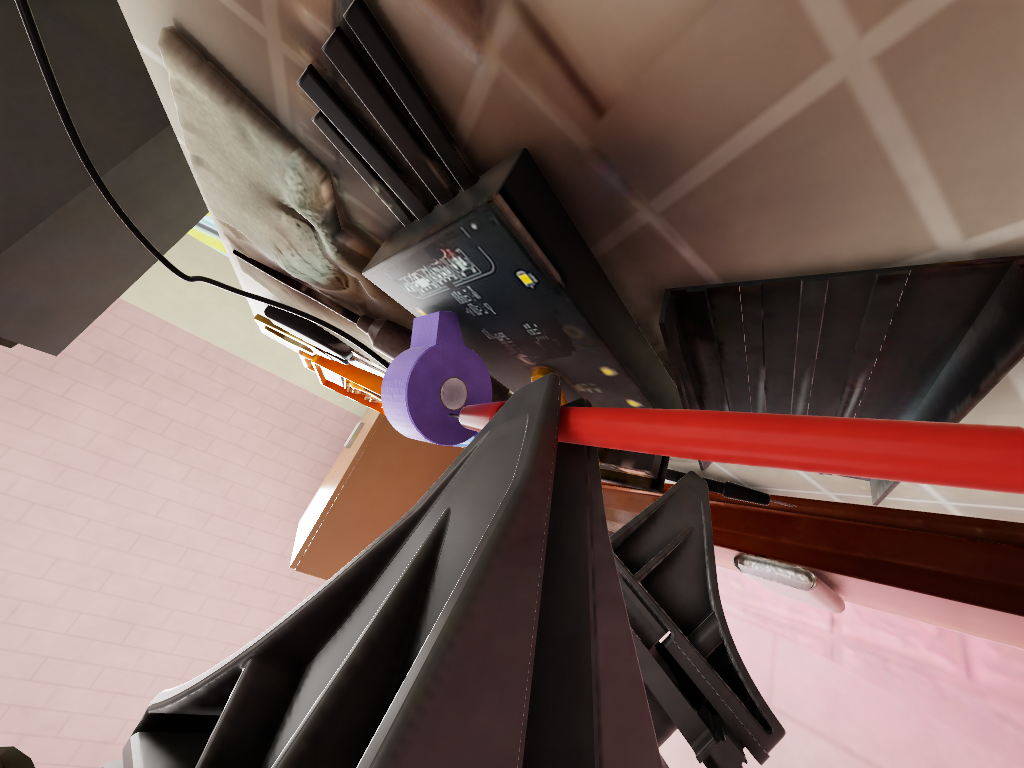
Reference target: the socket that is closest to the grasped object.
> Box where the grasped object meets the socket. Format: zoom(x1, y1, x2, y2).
zoom(410, 350, 530, 470)
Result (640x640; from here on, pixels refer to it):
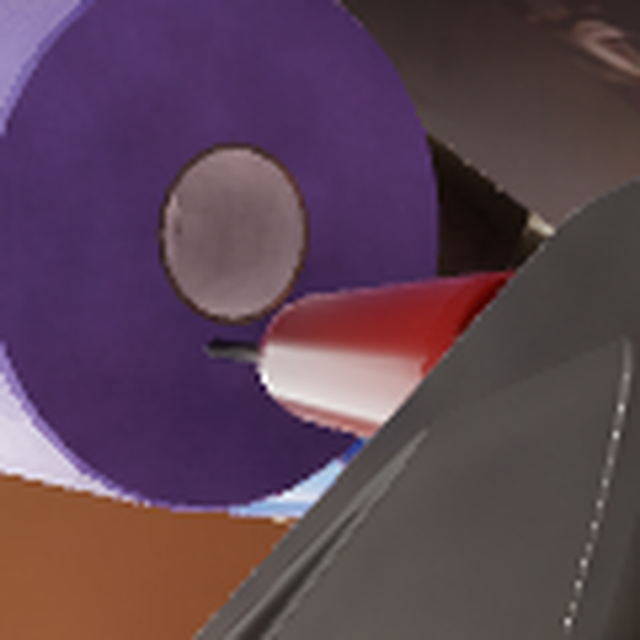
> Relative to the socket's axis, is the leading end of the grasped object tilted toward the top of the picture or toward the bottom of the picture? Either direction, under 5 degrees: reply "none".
none
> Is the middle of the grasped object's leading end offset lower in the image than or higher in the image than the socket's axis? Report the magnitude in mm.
Lower, 8 mm
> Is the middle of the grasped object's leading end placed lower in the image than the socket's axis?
Yes
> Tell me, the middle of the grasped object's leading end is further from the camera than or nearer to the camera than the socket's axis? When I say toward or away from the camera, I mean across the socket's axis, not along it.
Nearer
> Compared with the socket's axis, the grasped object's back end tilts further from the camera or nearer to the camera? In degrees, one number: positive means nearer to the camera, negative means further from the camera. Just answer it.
8
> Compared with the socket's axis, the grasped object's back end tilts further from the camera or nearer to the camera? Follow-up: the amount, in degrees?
Nearer, 8 degrees
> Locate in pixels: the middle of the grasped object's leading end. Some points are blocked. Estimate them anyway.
[206, 348]
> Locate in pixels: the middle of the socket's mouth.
[235, 233]
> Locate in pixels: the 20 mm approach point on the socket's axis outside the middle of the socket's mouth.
[432, 240]
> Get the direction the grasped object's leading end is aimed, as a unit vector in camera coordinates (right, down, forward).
[-0.60, 0.04, 0.80]
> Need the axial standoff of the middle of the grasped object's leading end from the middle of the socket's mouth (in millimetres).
2 mm
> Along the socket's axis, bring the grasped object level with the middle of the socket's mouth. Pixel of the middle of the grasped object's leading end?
[191, 346]
